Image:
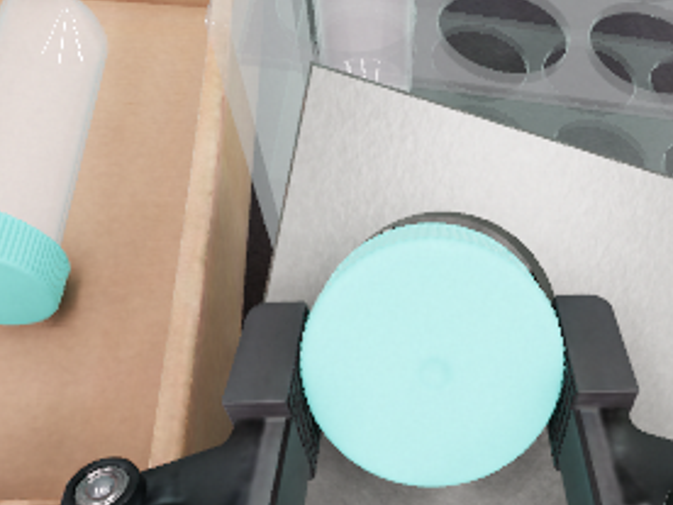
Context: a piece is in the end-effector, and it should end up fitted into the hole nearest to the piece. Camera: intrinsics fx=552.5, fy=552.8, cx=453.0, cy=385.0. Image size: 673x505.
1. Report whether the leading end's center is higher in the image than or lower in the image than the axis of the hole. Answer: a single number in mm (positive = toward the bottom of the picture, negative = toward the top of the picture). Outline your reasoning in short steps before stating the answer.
Leading end at [432, 345], hole at [445, 333]
Gap along the axis ≈ 12.3 mm
Pushed straight in, it lands at [426, 337]
Its miss has a component of 3.3 px toward the bottom of the picture
Scale that way ≈ 5.86 px/mm
Offset = 3.3 / 5.86 = 0.6 mm
=> 0.6
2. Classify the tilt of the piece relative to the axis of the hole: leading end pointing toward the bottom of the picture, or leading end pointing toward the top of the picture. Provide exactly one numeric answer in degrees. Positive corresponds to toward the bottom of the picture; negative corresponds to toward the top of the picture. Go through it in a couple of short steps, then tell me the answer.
Leading end at [432, 345]
10 mm back along its center line: [433, 367]
If it were straight, that would be at [439, 354]
The difference has a component of 12.8 px toward the bottom of the picture
At about 7.54 px/mm, that's 12.8 / 7.54 = 1.7 mm
Its tail end leans asin(1.7 / 10) = 10° that way, so its leading end points toward the top of the picture
=> -10
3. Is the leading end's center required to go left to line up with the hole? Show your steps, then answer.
Leading end at [432, 345], hole at [445, 333]
Gap along the axis ≈ 12.3 mm
Pushed straight in, it lands at [426, 337]
Its miss has a component of 18.3 px left
Scale that way ≈ 5.85 px/mm
Offset = 18.3 / 5.85 = 3.1 mm
=> No
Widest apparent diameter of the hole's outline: 236 px
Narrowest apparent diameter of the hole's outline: 232 px
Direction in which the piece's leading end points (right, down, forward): [-0.05, -0.35, 0.93]
